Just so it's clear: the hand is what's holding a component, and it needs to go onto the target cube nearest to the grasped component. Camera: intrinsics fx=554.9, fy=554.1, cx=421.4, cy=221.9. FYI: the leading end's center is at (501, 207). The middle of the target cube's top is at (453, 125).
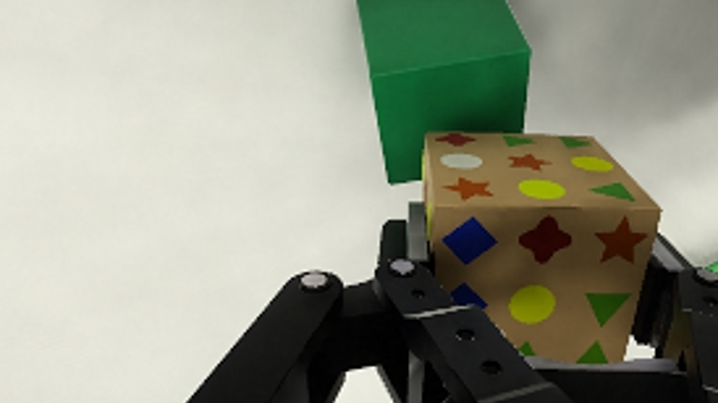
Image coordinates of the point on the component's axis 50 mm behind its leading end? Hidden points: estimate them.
(530, 292)
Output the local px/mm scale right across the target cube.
3.1
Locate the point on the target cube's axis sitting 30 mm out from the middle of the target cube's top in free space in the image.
(474, 192)
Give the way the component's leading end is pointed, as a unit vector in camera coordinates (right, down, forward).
[-0.02, -0.46, 0.89]
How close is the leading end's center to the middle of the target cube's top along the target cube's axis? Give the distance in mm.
19.7 mm
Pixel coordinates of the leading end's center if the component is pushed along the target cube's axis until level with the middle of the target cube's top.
(487, 166)
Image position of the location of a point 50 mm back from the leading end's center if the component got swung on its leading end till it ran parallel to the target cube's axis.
(546, 341)
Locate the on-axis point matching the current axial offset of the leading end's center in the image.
(466, 167)
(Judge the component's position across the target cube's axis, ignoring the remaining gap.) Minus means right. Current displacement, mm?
-6.3 mm
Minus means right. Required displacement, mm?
6.3 mm
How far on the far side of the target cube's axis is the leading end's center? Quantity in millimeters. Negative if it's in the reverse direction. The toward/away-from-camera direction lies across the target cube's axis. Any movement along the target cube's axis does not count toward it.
24.3
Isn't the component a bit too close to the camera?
No
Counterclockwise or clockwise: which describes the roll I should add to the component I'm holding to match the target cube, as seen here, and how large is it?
Counterclockwise, 9°.
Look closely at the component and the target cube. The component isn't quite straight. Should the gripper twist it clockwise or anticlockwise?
anticlockwise
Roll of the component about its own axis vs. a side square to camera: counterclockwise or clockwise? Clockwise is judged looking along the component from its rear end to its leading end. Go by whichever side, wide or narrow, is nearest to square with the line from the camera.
clockwise
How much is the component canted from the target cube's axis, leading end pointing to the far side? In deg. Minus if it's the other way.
25
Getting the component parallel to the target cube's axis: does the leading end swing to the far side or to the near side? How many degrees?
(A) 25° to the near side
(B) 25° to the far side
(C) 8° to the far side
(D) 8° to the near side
A
